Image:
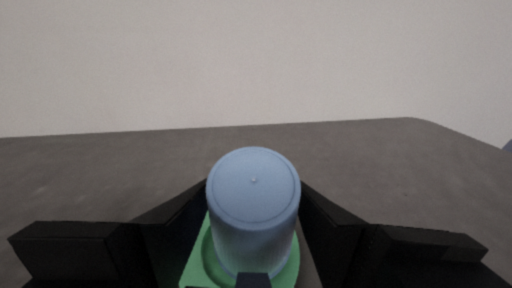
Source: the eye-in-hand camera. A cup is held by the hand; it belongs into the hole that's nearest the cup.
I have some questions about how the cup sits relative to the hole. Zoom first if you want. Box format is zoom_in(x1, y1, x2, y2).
zoom_in(150, 58, 380, 288)
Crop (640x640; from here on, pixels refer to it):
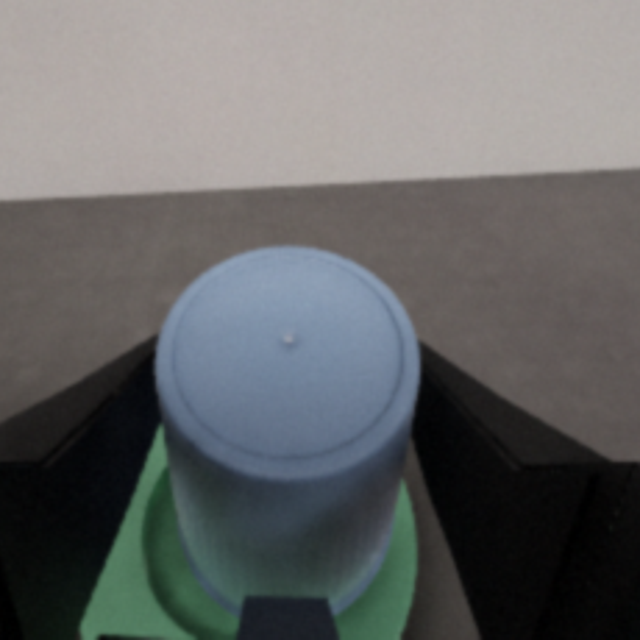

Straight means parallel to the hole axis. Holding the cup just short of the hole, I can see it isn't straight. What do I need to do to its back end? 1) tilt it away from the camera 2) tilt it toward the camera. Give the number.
1

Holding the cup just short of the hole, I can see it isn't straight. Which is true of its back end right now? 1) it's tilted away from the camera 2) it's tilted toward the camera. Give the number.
2

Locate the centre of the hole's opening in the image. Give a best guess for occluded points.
(251, 508)

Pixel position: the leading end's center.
(286, 486)

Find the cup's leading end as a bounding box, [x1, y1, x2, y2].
[178, 385, 393, 629]

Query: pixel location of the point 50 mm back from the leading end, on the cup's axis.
(286, 437)

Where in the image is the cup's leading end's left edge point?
(177, 495)

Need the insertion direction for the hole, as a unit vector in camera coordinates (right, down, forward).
[-0.01, 0.85, 0.53]

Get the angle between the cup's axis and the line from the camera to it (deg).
15.4°

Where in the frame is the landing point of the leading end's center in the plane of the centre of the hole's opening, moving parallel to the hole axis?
(285, 507)

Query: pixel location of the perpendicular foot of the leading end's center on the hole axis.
(249, 487)
